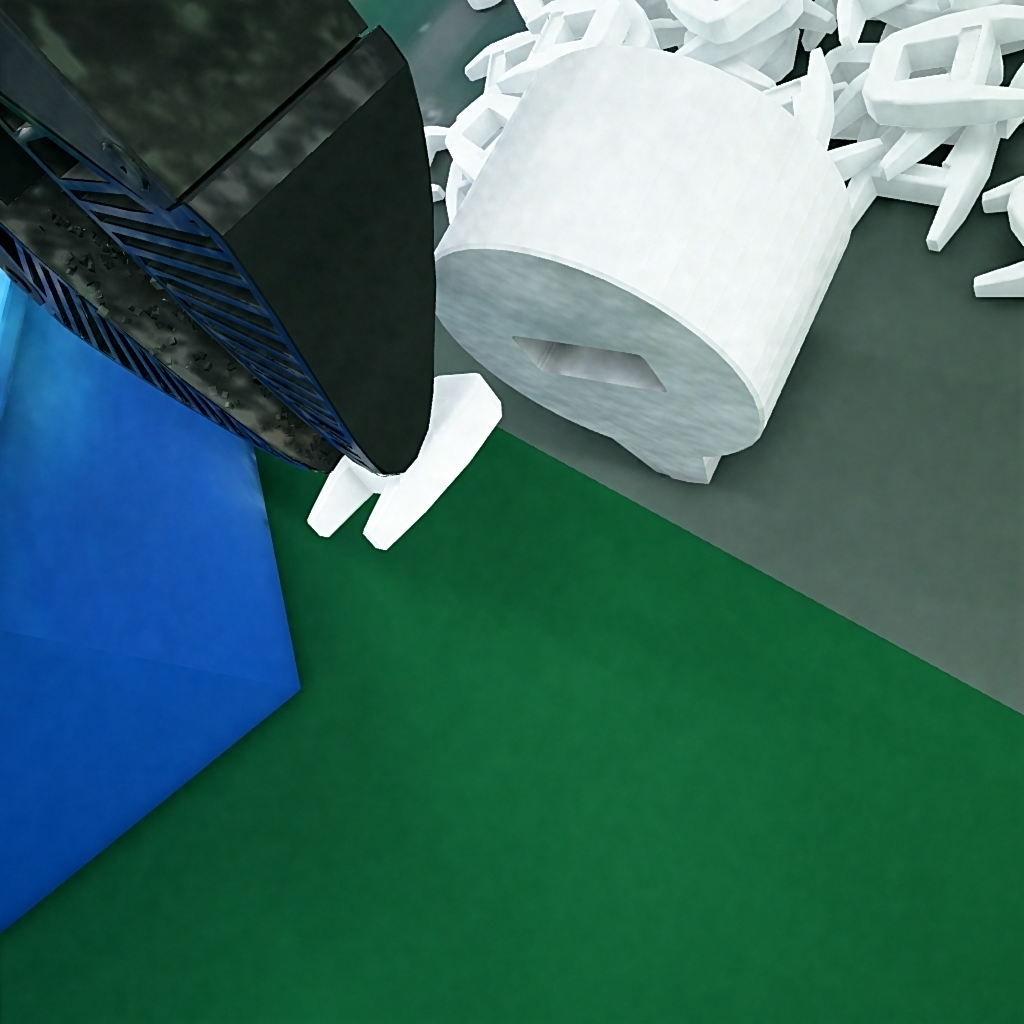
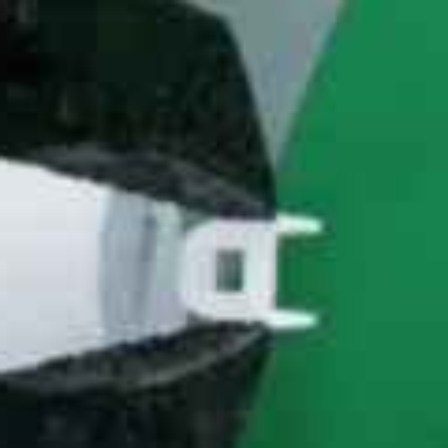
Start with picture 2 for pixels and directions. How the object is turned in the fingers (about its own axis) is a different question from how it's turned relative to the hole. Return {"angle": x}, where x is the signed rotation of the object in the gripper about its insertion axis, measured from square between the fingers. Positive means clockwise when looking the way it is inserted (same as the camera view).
{"angle": 2}

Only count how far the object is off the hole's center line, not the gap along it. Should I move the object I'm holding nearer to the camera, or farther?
I should move it farther.

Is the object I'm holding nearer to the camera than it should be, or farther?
It's nearer than it should be.

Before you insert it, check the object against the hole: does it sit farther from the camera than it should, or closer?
Closer

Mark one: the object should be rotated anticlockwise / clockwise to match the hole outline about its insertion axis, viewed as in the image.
clockwise

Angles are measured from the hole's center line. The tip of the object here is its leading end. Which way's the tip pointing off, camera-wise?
Away from the camera.

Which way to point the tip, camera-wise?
Toward the camera.

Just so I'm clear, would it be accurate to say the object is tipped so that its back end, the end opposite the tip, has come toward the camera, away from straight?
Yes
